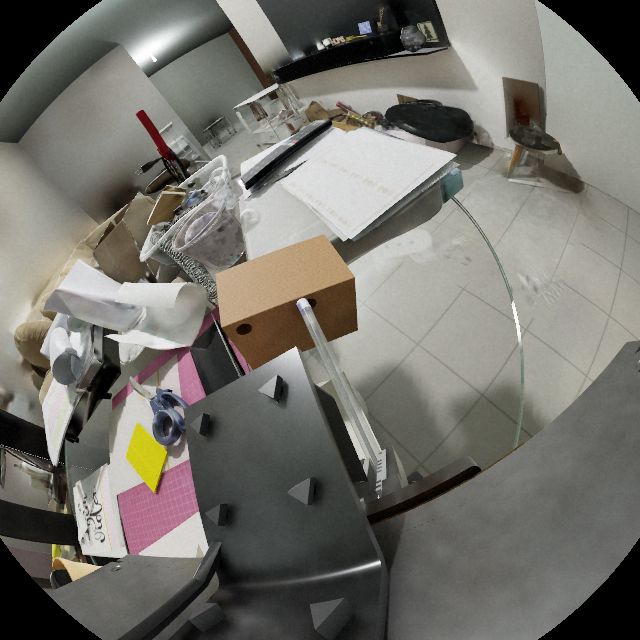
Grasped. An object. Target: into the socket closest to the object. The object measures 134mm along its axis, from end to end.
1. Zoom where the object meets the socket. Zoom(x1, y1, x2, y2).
zoom(240, 240, 340, 340)
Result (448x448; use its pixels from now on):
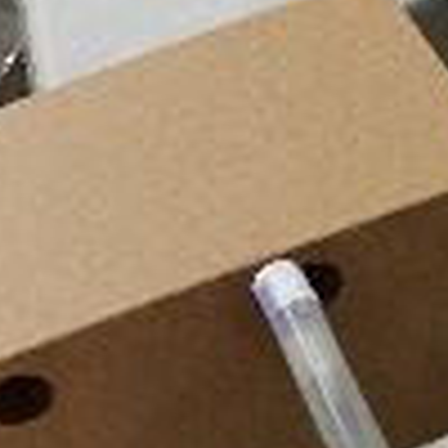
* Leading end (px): (276, 279)
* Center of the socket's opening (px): (307, 289)
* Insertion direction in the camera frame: [-0.34, -0.71, 0.61]
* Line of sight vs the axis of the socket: 48.3 deg
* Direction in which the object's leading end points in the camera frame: [-0.35, -0.71, 0.61]
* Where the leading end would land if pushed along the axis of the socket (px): (269, 263)
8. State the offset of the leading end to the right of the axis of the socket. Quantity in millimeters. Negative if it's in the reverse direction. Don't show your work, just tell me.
-3.8
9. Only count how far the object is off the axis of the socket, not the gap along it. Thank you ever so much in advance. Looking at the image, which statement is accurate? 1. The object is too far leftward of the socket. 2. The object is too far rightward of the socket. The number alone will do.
1
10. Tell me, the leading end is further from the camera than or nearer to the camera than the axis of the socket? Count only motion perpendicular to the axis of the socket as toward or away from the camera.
Nearer
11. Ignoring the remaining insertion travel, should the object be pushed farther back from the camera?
Yes.
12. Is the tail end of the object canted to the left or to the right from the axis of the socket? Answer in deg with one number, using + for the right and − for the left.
0.7
